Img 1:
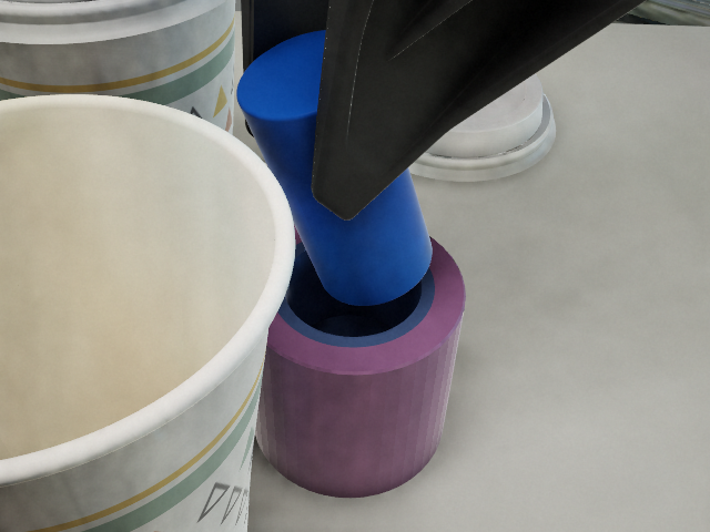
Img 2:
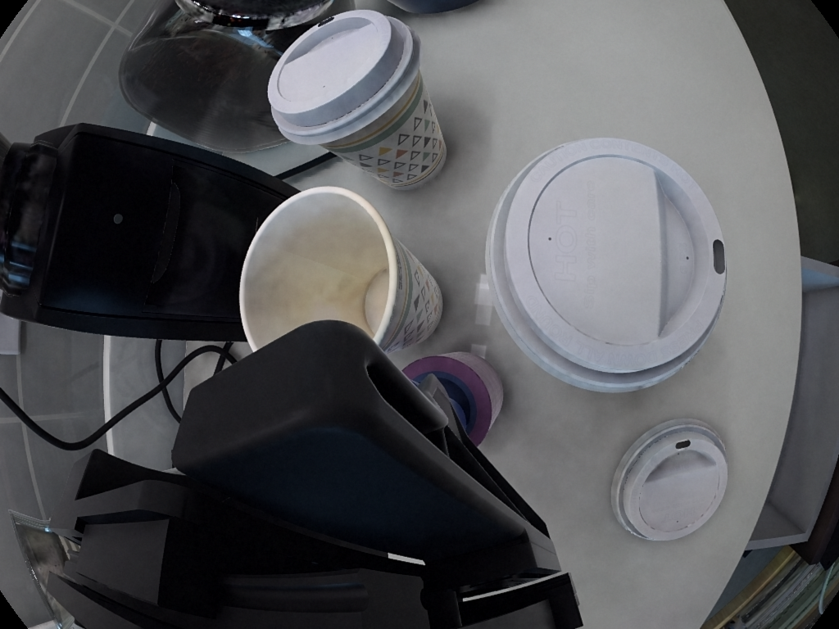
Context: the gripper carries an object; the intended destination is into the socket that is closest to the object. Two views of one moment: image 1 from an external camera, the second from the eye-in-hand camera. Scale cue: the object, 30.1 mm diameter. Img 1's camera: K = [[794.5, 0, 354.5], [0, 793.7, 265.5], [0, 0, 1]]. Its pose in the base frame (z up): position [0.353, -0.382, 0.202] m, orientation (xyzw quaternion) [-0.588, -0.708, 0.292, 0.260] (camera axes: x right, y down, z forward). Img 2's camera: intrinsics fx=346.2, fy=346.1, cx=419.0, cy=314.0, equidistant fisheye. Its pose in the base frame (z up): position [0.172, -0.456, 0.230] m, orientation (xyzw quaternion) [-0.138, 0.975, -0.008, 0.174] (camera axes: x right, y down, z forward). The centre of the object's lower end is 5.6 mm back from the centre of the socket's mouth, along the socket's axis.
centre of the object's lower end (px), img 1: [375, 260]
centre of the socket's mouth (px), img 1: [352, 284]
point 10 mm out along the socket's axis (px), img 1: [353, 255]
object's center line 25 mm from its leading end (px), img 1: [349, 190]
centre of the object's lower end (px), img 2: [438, 423]
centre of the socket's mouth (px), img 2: [437, 410]
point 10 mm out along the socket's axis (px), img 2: [431, 414]
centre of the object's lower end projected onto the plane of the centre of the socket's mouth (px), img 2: [441, 421]
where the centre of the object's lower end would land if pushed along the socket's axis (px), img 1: [374, 276]
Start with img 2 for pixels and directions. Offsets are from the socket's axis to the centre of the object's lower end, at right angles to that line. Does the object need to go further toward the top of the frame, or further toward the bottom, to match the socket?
Further toward the top
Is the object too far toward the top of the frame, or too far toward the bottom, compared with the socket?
Too far toward the bottom
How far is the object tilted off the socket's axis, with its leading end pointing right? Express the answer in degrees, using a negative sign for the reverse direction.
2
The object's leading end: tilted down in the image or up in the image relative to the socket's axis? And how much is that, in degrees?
17° down
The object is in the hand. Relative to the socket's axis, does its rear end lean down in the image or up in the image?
up
